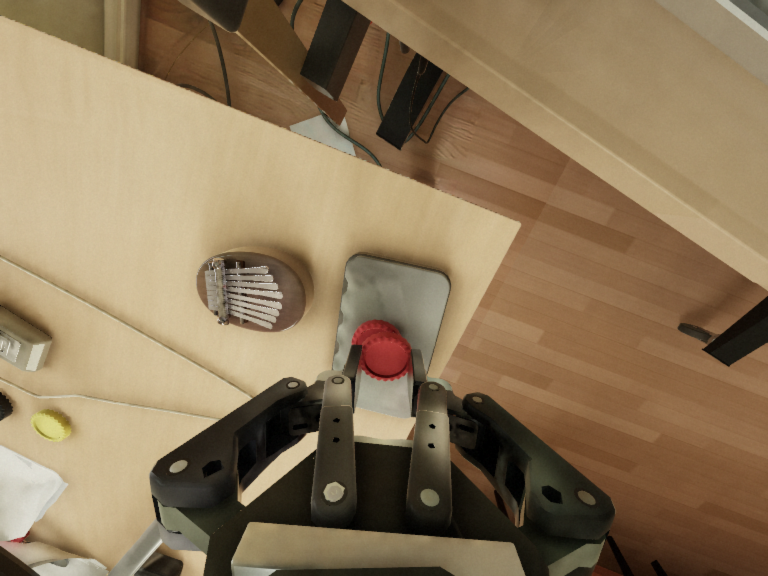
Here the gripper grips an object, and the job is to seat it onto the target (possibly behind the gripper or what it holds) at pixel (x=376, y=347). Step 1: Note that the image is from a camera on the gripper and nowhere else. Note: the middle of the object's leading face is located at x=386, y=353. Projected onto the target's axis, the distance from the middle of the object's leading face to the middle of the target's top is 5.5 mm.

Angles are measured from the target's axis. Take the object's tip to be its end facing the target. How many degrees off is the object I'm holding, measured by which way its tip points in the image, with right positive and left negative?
-5°
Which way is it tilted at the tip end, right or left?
left
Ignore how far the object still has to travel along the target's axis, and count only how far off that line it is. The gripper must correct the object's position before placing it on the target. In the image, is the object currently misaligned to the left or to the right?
To the right
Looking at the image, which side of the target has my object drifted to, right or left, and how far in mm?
Right, 6.7 mm
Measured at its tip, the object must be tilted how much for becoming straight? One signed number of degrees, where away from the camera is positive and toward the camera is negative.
+4°
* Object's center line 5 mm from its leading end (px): x=385, y=359
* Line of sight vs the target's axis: 32°
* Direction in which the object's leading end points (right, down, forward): [0.03, -0.41, 0.91]
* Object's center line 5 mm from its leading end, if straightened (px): x=385, y=358
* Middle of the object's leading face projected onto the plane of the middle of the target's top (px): x=387, y=348
